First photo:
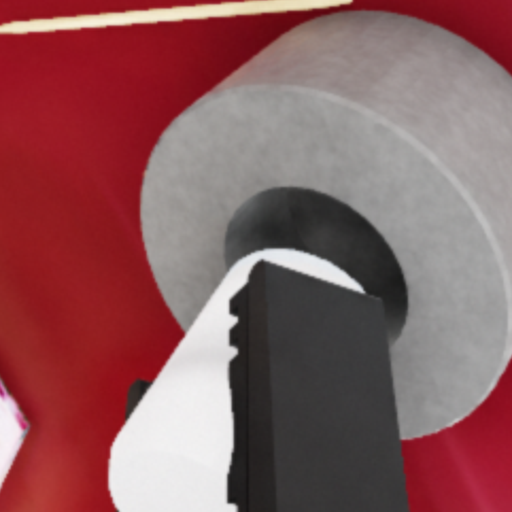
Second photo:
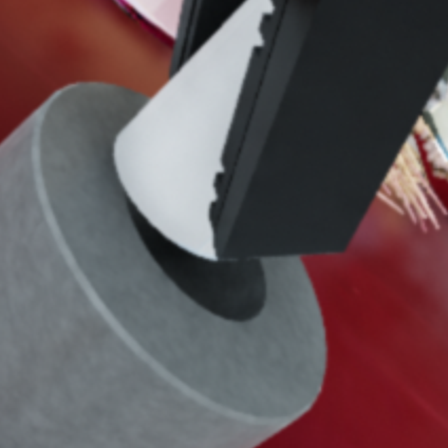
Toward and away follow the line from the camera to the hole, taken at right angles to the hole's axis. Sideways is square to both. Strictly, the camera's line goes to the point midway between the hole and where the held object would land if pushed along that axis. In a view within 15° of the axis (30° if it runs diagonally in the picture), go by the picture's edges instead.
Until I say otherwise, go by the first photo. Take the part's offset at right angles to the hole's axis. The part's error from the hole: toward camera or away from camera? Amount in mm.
Away from camera, 5 mm.
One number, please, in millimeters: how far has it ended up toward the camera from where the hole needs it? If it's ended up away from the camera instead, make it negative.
-5 mm
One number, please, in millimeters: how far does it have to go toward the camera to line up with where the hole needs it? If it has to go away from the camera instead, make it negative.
+5 mm
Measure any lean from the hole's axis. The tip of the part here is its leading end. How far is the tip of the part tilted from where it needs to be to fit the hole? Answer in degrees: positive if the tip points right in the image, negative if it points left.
-6°
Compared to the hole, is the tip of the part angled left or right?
Left.
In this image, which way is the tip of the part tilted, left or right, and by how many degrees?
Left, 6 degrees
